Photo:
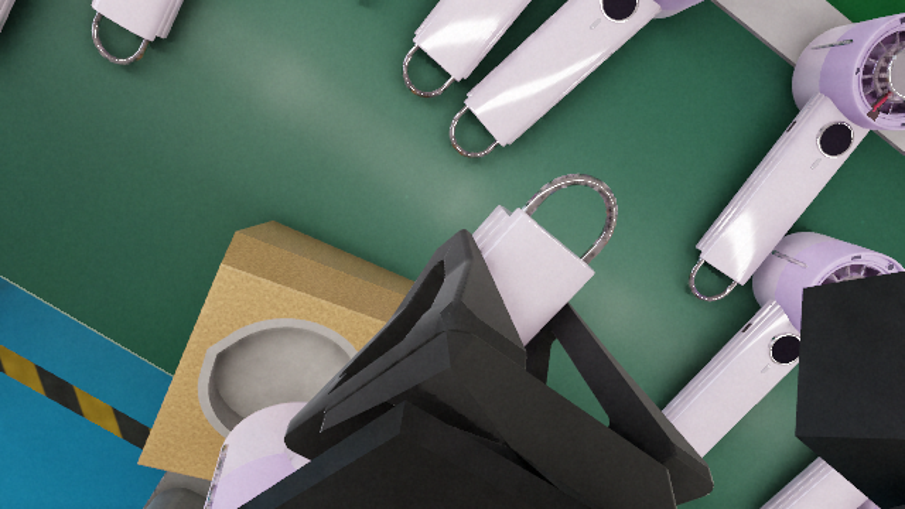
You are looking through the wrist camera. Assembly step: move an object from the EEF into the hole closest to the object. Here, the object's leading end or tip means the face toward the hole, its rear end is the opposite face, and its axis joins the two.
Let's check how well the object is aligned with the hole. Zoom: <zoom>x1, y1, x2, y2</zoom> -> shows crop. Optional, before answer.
<zoom>100, 149, 460, 509</zoom>
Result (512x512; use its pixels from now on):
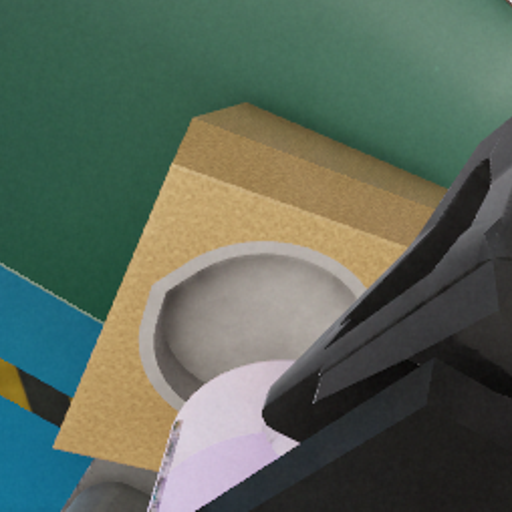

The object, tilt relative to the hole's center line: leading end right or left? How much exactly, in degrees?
right, 1 degree

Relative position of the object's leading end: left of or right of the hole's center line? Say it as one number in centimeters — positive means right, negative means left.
0.86

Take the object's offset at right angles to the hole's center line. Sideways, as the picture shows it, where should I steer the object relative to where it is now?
Further left

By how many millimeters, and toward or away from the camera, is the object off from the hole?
10.0 mm away from the camera.

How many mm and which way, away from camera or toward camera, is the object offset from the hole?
10.0 mm away from the camera.

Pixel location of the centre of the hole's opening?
x=264, y=343

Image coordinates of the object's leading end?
x=282, y=441

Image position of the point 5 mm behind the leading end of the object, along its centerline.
x=280, y=454

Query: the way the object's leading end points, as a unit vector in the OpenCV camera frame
[-0.17, -0.40, 0.90]

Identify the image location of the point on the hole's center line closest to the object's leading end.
x=254, y=414

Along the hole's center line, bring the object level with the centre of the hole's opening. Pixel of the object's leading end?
x=288, y=368

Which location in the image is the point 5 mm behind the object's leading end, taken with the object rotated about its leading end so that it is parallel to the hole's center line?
x=281, y=453
